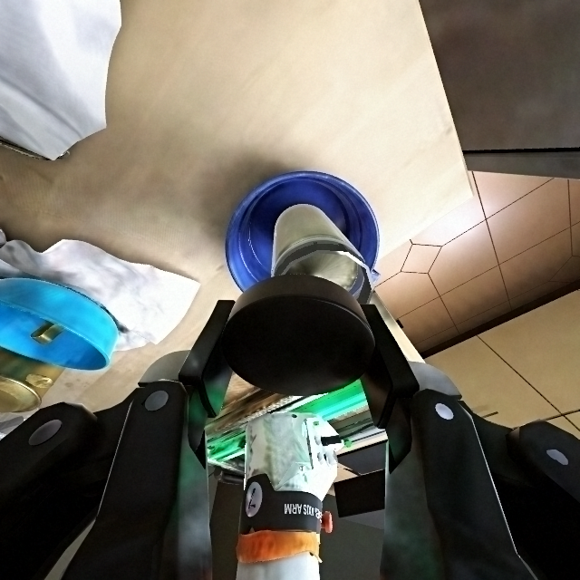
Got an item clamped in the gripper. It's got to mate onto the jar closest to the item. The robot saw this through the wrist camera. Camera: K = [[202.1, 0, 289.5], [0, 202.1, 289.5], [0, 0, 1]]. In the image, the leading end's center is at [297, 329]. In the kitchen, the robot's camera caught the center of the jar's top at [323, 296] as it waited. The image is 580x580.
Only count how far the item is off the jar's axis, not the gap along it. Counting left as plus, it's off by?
13.3 mm
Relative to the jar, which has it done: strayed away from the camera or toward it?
away
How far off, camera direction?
1.1 mm too far from the camera.
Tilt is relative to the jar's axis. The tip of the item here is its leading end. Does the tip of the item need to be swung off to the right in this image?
No.
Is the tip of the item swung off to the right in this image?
Yes.
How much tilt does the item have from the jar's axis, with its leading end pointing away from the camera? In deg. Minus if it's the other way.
1
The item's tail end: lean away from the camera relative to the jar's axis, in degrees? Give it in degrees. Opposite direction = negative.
-1
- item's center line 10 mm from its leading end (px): [297, 350]
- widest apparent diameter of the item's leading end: 134 px
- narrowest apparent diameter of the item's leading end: 97 px
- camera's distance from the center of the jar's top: 9.4 cm
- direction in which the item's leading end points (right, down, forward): [0.02, -0.55, 0.84]
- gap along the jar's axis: 17.0 mm
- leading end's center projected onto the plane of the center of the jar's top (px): [294, 303]
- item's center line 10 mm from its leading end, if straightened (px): [298, 350]
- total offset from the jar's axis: 13.4 mm
